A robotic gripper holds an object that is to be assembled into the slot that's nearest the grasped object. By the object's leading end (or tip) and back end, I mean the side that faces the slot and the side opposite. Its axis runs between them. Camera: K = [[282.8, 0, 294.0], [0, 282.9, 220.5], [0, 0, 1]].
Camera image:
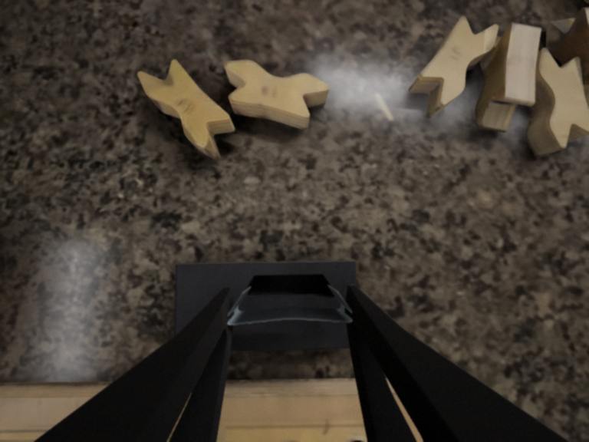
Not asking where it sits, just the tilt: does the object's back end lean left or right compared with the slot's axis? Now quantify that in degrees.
0 degrees

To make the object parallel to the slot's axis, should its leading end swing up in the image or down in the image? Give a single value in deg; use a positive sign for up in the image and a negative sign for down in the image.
1

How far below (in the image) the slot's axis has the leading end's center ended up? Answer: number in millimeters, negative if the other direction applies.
2.5

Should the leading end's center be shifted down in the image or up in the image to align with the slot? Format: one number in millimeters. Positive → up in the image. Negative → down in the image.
2.5
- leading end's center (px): (289, 298)
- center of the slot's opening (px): (288, 286)
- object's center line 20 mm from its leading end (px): (290, 306)
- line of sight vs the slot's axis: 7 degrees
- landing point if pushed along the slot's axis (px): (289, 291)
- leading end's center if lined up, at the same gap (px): (289, 292)
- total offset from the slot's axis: 2.5 mm
